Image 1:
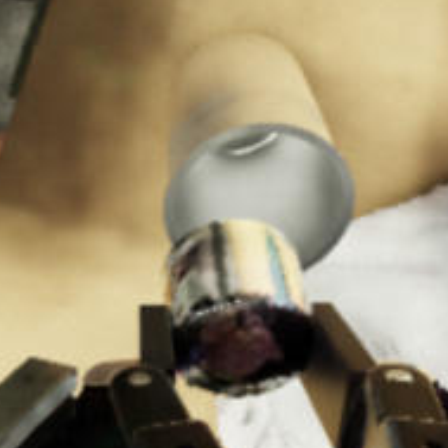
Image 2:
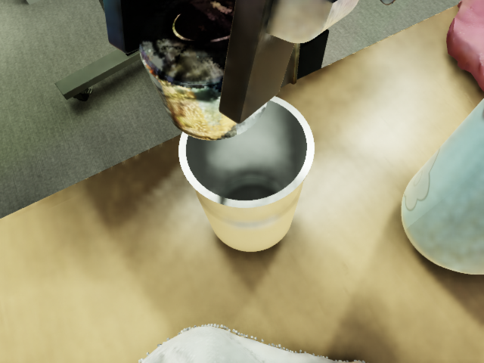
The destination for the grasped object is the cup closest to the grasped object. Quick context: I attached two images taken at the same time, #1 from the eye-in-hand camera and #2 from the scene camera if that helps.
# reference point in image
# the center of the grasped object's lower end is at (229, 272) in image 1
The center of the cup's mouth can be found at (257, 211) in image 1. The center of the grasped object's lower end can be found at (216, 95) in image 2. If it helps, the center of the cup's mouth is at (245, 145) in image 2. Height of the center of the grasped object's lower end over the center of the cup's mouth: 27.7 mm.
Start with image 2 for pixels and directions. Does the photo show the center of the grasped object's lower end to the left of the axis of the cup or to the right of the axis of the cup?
left

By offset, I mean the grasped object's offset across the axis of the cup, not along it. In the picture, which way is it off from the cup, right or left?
left

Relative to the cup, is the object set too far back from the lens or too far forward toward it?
Too far back from the lens, 5.5 mm.

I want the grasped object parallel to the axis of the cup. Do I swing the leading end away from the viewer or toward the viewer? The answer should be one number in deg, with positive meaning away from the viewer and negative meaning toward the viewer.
-4

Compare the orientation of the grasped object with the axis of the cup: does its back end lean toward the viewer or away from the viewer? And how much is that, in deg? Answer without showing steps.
4 degrees toward
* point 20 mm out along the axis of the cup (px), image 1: (264, 249)
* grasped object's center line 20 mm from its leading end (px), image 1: (236, 324)
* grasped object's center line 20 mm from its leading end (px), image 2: (207, 55)
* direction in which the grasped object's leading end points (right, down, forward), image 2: [0.06, 0.38, 0.92]
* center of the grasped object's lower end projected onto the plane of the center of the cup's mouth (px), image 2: (223, 137)
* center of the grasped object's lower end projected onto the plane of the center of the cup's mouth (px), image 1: (223, 217)

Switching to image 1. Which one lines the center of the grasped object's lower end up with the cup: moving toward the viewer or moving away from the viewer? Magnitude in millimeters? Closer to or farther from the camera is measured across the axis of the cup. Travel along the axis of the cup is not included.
0.1 mm toward
